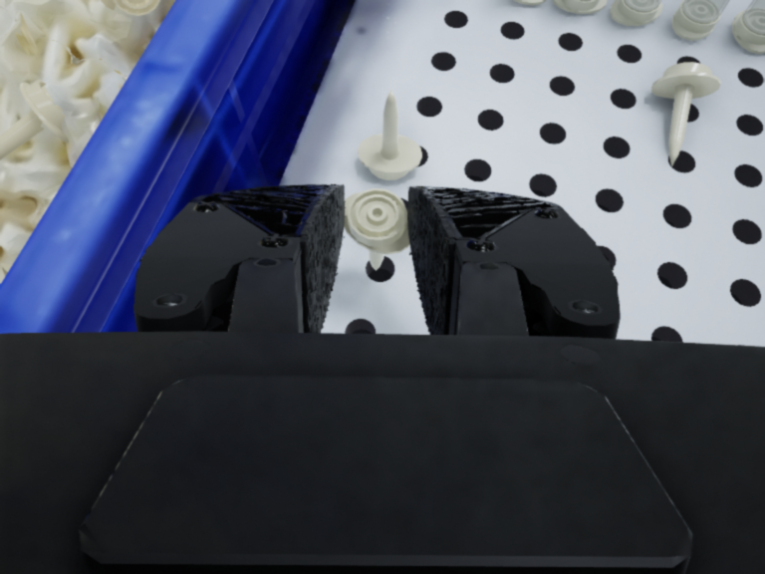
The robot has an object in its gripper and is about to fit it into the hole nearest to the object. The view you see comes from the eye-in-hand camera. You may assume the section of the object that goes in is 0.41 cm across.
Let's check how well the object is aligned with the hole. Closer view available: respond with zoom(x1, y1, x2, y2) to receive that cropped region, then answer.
zoom(320, 200, 420, 300)
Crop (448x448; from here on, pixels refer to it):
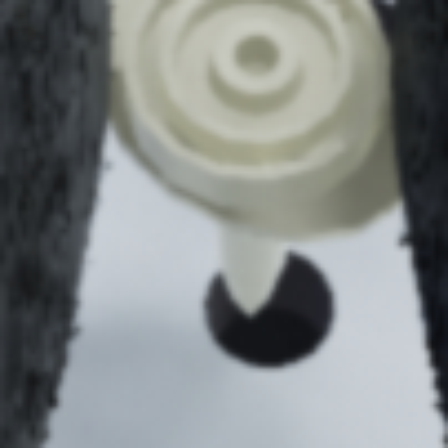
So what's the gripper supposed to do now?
It's lined up and straight, so slide it straight in.
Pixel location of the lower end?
(249, 316)
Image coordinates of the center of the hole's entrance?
(269, 307)
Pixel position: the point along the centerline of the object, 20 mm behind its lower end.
(252, 194)
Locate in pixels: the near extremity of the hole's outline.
(270, 368)
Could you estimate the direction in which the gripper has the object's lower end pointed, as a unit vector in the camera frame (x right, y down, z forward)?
[-0.02, 0.40, 0.92]
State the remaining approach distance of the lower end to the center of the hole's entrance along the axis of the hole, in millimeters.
1.7 mm
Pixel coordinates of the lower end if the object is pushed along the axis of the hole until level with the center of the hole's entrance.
(249, 325)
